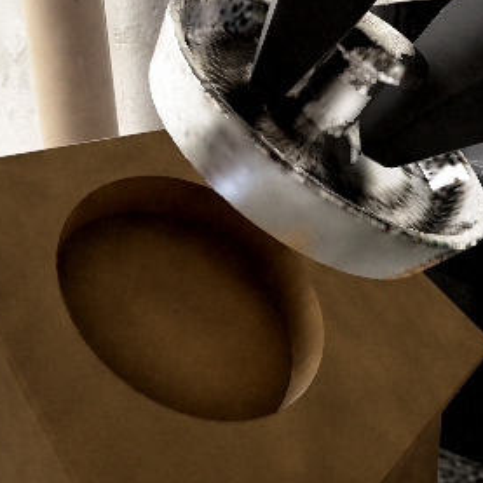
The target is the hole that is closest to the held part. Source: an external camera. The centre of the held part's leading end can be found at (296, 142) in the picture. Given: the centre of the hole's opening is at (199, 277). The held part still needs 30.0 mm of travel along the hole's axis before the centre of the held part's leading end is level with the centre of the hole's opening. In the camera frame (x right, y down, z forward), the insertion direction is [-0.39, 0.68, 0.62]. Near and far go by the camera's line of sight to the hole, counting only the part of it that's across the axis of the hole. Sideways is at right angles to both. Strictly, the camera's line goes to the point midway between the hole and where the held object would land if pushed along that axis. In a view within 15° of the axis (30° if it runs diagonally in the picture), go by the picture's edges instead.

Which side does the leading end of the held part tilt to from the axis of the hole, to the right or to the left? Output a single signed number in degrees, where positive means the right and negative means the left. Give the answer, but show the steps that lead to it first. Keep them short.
Leading end at (296, 142)
10 mm back along its center line: (347, 81)
If it were straight, that would be at (341, 79)
The difference has a component of 6.3 px to the right
At about 8.66 px/mm, that's 6.3 / 8.66 = 0.7 mm
Its rear end leans asin(0.7 / 10) = 4° that way, so its leading end points to the left
Answer: -4
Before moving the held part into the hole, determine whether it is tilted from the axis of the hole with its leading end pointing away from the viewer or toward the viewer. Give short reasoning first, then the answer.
If it were straight, the held part would be seen about 63° from end-on
It's seen about 66° from end-on
Its rear end leans 66 - 63 = 3° away from the viewer, so its leading end points toward the viewer
Answer: Toward
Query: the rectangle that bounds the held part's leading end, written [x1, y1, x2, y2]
[146, 38, 432, 282]
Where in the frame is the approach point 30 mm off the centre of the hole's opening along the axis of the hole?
(294, 141)
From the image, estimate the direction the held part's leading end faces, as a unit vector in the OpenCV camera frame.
[-0.47, 0.66, 0.58]
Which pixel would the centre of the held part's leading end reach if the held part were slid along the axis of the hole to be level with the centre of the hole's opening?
(200, 278)
